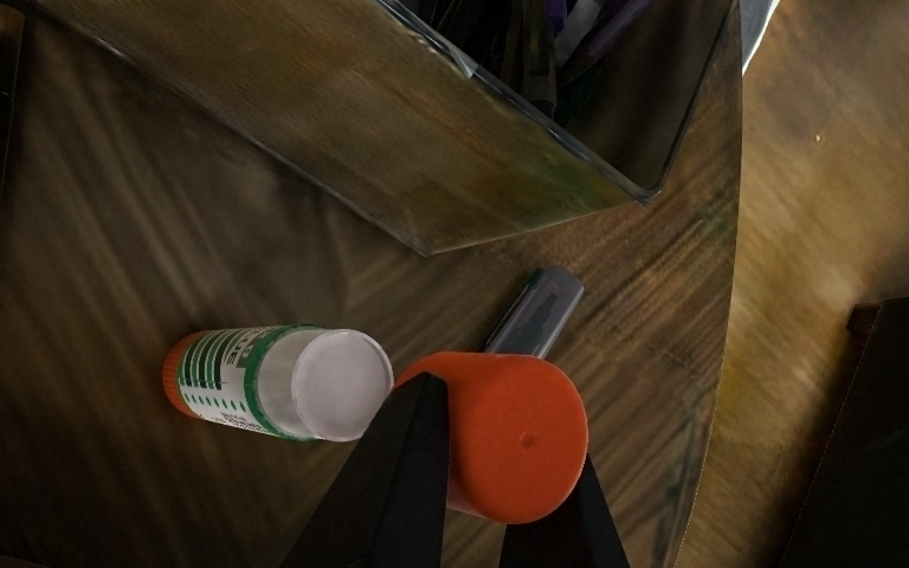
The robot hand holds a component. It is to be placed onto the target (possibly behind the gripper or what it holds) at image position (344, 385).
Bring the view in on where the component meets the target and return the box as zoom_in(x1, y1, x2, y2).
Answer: zoom_in(140, 158, 550, 568)
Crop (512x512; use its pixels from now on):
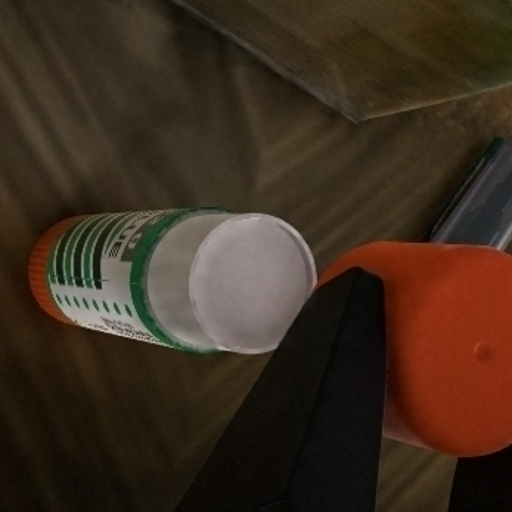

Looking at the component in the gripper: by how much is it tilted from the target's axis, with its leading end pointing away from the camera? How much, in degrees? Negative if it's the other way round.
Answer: 0

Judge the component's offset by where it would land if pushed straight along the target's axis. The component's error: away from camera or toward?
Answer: Away from the camera.

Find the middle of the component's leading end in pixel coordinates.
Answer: [382, 335]

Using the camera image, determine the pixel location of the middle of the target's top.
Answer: [255, 283]

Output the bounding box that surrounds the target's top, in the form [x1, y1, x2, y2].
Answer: [189, 213, 316, 354]

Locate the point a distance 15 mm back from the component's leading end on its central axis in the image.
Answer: [444, 345]

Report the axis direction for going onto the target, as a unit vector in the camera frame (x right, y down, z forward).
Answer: [-0.53, 0.06, 0.85]

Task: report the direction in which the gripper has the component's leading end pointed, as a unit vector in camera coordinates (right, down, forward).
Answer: [-0.53, 0.05, 0.85]

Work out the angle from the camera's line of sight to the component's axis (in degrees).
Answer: 32°

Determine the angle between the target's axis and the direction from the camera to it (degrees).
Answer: 25°

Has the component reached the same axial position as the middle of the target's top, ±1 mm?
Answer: No

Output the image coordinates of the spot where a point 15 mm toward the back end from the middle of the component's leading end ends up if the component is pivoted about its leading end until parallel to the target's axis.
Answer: [444, 344]

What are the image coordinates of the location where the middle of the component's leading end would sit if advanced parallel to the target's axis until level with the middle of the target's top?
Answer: [273, 320]
